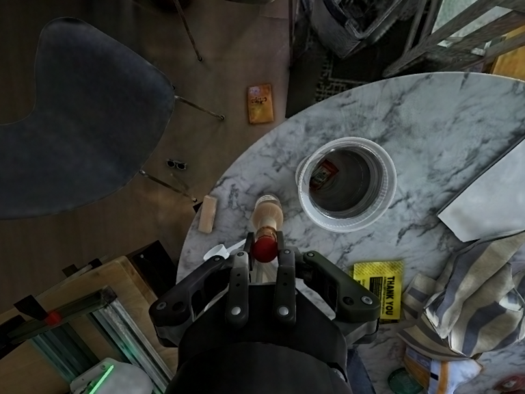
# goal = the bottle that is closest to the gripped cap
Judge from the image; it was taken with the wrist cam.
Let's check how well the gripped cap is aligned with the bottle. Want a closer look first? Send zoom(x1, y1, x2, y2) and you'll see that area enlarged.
zoom(220, 190, 320, 290)
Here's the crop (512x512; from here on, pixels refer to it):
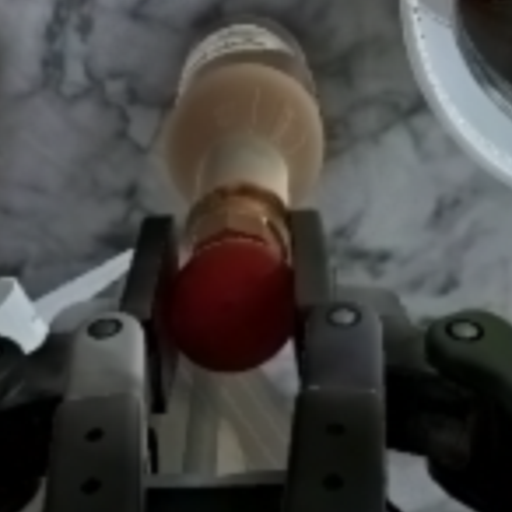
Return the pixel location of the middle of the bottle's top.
[232, 273]
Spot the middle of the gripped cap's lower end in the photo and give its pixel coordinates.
[234, 300]
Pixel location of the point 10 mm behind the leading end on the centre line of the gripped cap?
[230, 306]
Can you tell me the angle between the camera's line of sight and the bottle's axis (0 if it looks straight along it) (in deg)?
27
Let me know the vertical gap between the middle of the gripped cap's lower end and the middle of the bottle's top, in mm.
13.1
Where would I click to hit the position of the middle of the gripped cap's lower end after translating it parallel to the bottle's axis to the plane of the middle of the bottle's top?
[235, 269]
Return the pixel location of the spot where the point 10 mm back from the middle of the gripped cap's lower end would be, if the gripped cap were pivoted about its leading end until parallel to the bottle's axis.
[232, 326]
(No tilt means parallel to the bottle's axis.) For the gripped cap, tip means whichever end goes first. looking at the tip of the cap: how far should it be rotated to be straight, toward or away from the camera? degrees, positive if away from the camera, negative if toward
-22°
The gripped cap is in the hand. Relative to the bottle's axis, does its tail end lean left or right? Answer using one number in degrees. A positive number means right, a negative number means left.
-4
